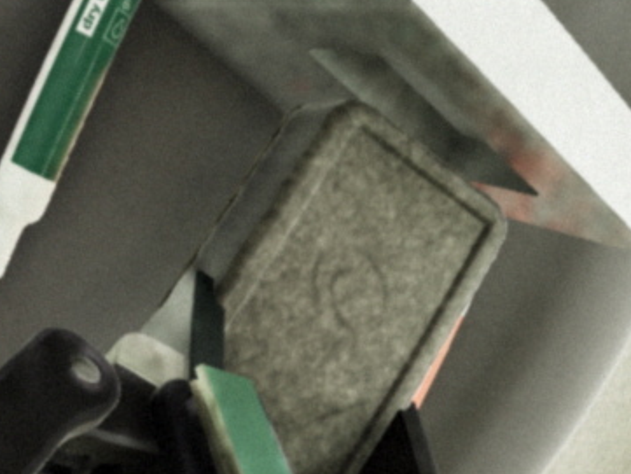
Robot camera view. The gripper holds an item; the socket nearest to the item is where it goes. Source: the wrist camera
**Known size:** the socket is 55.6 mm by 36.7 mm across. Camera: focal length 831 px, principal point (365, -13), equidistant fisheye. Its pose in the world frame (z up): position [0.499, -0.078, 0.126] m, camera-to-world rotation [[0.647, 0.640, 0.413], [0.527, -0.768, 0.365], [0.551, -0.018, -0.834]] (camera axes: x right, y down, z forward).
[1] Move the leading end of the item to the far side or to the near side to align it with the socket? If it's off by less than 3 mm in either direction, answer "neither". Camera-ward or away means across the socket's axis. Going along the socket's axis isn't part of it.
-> neither
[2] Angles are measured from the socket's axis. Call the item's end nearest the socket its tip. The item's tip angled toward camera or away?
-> away
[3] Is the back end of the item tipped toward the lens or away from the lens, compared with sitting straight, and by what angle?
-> Toward the lens, 1.7°
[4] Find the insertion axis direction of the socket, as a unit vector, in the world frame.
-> [0.00, 1.00, 0.00]
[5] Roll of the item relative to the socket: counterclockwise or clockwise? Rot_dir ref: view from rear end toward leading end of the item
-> counterclockwise
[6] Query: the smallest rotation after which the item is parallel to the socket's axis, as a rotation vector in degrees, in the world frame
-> [2, 0, 0]
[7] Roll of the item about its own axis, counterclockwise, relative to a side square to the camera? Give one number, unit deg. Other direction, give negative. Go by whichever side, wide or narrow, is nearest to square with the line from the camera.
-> -25.4
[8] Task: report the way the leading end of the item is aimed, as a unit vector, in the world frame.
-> [0.00, 1.00, -0.04]
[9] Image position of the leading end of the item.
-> (405, 153)
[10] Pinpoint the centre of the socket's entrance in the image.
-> (424, 124)
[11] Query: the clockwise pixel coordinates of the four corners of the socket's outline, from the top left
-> (302, 46), (396, 56), (545, 199), (444, 173)
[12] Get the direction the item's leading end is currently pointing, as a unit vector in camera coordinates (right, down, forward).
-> [0.51, -0.77, 0.39]
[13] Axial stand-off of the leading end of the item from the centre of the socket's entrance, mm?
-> 8 mm
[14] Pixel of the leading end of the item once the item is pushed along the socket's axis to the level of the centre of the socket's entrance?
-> (424, 122)
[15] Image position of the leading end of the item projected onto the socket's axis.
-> (405, 154)
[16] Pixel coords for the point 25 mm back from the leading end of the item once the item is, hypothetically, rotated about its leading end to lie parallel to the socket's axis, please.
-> (346, 247)
